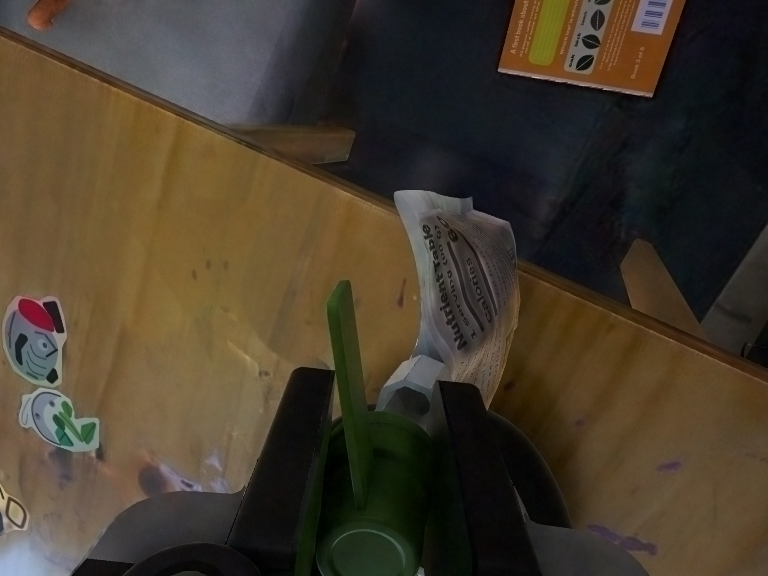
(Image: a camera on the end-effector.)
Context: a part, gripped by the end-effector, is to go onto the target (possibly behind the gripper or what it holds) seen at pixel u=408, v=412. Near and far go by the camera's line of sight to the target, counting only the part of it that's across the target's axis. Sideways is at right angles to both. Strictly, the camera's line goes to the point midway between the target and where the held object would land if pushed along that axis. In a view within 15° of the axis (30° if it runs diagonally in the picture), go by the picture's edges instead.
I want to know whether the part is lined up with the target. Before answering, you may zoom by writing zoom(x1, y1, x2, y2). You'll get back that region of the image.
zoom(210, 246, 540, 576)
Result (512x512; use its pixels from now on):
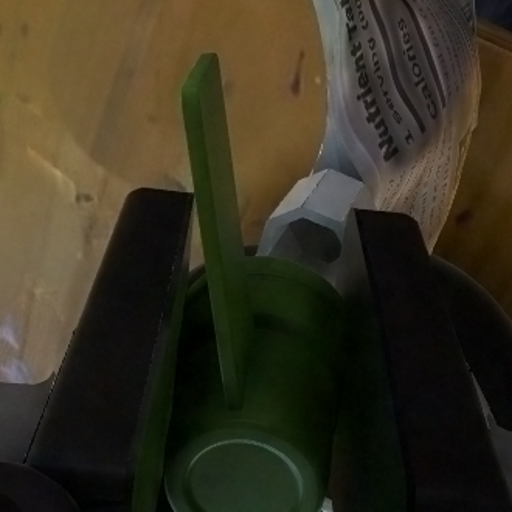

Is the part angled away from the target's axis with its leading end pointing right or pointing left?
left

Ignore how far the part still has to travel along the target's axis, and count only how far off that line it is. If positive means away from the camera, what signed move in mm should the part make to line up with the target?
-2 mm

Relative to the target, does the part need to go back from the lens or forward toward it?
Forward toward the lens, 2 mm.
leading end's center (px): (265, 332)
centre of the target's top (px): (307, 257)
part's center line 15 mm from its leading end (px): (247, 441)
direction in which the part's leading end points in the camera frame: [0.09, -0.29, 0.95]
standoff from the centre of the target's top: 13 mm
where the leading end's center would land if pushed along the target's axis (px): (300, 272)
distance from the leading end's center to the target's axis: 2 mm
